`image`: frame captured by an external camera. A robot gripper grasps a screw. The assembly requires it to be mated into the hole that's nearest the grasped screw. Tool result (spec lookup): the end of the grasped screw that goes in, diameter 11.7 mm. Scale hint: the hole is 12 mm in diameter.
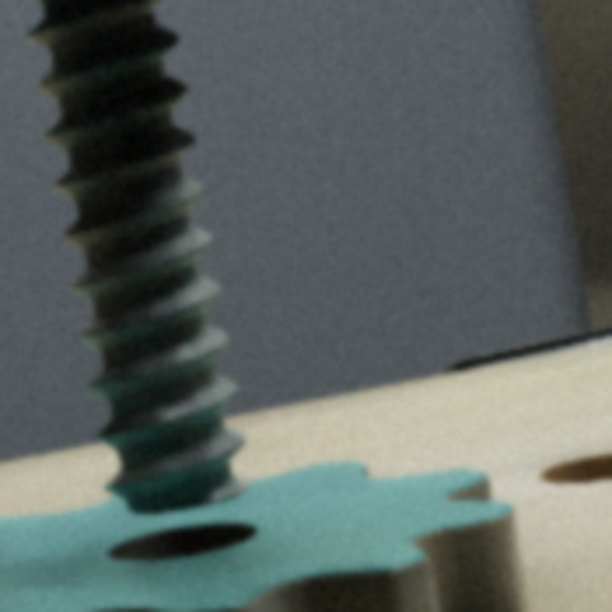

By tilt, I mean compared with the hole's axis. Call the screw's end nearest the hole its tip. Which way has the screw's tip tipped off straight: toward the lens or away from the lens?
Toward the lens, by 4°.
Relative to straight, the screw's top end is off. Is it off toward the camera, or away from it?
away
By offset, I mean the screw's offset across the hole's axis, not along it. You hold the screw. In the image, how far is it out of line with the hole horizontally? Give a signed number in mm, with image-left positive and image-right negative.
-1 mm
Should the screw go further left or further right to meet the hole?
left
